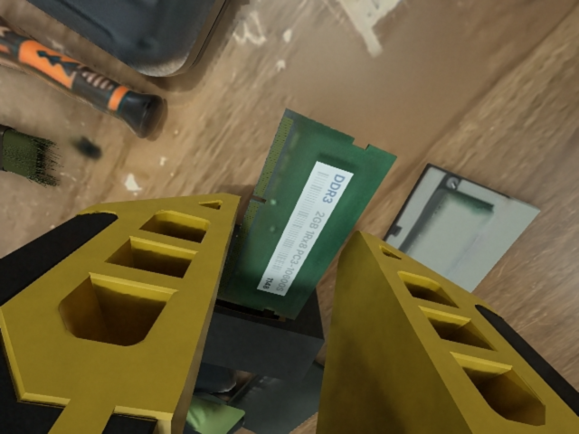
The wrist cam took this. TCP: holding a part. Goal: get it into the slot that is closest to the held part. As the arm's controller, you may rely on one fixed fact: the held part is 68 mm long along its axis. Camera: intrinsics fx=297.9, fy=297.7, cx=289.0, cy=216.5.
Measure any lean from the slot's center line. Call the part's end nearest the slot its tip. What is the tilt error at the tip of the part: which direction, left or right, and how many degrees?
Left, 2.6°
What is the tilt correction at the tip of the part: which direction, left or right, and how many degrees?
Right, 2.6°
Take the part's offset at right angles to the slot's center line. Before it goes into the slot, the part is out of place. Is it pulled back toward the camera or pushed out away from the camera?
Pulled back
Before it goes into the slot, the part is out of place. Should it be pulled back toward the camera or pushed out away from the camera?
Pushed out
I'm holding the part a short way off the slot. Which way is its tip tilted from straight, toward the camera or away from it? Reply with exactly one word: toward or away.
away
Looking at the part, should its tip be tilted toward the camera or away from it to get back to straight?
toward
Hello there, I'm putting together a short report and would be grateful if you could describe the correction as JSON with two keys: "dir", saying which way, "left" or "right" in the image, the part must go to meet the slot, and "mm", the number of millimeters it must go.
{"dir": "left", "mm": 5.5}
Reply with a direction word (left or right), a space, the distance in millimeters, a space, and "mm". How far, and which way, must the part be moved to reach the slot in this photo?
left 5.5 mm
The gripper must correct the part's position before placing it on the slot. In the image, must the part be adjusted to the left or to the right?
To the left
